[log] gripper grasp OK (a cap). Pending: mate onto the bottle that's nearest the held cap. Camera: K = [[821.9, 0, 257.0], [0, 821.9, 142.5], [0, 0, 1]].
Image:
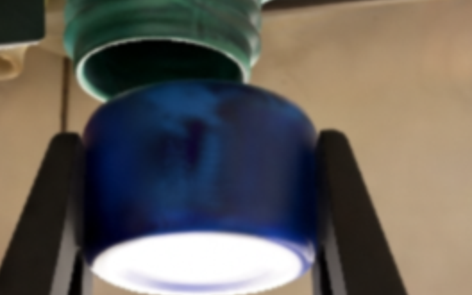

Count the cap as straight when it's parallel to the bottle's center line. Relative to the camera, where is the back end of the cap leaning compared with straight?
Toward the camera

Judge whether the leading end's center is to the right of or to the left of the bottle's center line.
right

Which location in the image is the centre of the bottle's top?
[162, 78]

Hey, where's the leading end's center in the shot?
[201, 137]

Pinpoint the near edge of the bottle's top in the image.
[161, 34]

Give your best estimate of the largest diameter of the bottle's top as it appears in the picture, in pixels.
179 px

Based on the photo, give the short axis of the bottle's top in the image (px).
79 px

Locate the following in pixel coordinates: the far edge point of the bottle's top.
[164, 114]

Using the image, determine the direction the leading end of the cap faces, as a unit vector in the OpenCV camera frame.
[-0.03, -0.90, 0.44]

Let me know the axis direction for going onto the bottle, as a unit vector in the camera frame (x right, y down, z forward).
[-0.02, -0.93, 0.37]

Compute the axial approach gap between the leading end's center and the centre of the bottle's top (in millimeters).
9.9 mm

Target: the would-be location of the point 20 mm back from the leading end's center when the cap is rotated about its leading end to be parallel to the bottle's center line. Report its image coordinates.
[200, 269]

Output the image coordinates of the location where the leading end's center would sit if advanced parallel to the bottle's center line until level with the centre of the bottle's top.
[201, 77]
